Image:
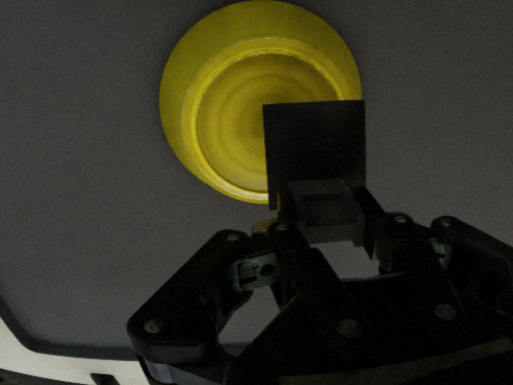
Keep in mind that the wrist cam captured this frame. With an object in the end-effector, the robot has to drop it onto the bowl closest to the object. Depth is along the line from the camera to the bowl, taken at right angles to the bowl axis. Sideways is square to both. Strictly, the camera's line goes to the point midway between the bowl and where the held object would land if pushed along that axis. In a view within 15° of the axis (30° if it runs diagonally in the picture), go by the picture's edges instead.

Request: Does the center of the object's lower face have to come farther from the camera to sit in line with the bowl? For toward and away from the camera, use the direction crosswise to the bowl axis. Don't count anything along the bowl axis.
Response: No

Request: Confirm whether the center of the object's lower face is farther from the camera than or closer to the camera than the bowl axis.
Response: Farther

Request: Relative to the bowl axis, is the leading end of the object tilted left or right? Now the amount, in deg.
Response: Right, 0.7°

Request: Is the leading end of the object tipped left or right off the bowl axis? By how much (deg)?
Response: Right, 0.7°

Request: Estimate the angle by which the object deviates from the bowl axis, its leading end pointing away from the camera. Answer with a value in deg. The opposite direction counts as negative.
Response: 8.0

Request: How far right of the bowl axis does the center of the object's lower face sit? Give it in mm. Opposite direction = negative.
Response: 19

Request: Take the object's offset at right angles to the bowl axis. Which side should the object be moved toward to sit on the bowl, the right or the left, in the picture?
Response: left
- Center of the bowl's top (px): (270, 126)
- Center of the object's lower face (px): (315, 153)
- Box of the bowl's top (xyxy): [182, 37, 354, 203]
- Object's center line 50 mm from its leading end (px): (333, 183)
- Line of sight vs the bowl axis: 18.6°
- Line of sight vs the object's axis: 17.9°
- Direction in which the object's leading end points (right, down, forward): [-0.03, -0.31, 0.95]
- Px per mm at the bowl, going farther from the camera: 1.4
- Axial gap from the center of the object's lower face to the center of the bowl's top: 40 mm
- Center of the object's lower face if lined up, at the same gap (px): (277, 148)
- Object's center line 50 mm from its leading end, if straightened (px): (339, 195)
